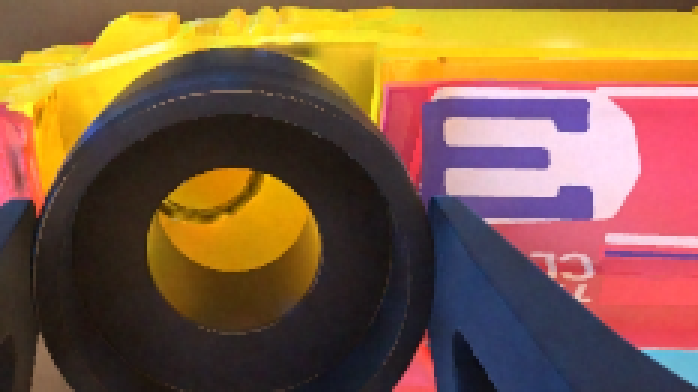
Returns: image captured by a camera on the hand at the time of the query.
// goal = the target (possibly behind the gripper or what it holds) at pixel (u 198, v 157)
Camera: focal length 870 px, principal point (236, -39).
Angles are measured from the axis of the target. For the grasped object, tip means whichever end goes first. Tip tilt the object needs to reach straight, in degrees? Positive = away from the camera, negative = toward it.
+6°
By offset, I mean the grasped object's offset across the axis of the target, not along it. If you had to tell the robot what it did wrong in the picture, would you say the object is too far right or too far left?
I'd say it's too far right.
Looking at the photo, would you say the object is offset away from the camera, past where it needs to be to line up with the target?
Yes
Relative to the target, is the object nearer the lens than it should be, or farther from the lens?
Farther
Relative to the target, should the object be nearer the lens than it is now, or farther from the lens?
Nearer
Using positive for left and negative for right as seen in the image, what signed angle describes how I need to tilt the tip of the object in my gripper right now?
-6°
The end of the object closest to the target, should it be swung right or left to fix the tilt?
It should be swung right.
